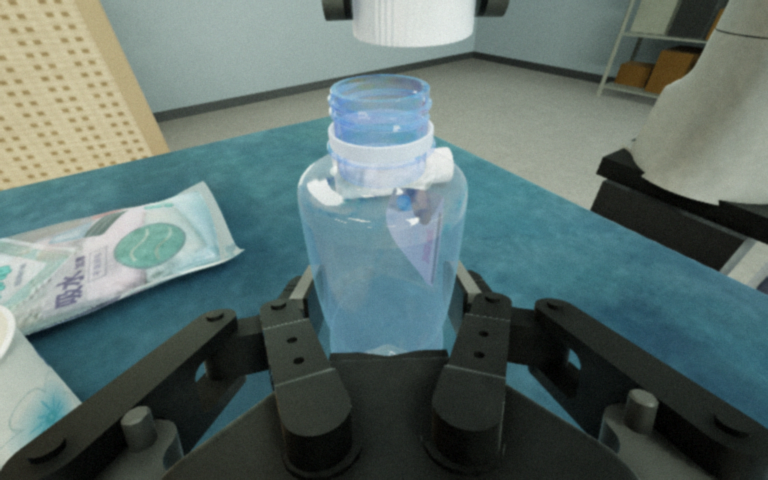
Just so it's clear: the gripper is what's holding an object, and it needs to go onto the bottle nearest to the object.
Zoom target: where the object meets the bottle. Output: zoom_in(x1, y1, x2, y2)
zoom_in(240, 0, 540, 300)
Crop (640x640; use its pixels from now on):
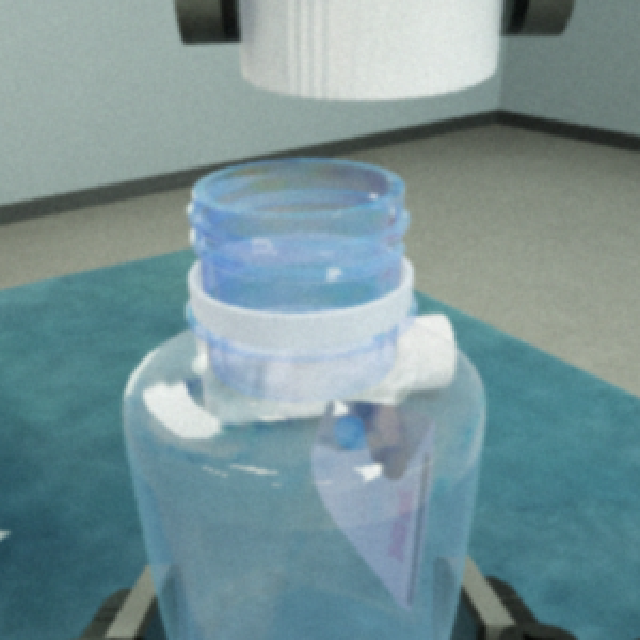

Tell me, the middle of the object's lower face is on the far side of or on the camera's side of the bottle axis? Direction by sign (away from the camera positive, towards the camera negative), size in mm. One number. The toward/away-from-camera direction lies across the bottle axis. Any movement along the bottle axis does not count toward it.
+6.6

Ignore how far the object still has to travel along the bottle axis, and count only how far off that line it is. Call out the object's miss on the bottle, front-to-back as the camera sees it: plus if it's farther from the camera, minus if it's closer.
+6.6 mm

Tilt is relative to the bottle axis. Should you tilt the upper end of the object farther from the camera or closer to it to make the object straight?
farther

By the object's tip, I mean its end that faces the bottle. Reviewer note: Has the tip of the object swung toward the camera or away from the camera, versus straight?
The tip has swung 5° away from the camera.

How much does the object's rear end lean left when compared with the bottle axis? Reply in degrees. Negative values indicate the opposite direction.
0

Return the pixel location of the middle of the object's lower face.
(367, 67)

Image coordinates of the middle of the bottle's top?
(298, 183)

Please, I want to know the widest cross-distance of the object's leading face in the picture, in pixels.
253

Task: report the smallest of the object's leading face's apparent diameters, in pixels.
62

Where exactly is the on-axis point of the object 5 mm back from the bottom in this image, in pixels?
(368, 19)

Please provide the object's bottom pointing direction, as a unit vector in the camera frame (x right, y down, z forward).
[0.03, 0.72, 0.69]

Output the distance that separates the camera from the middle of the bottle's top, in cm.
10.2 cm

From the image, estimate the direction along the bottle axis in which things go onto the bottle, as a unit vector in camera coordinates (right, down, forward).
[0.02, 0.78, 0.63]

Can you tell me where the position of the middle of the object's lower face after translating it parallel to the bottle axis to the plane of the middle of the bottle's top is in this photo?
(364, 169)

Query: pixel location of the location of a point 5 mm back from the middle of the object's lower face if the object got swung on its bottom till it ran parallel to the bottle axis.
(368, 19)

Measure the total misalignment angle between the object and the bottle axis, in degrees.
5
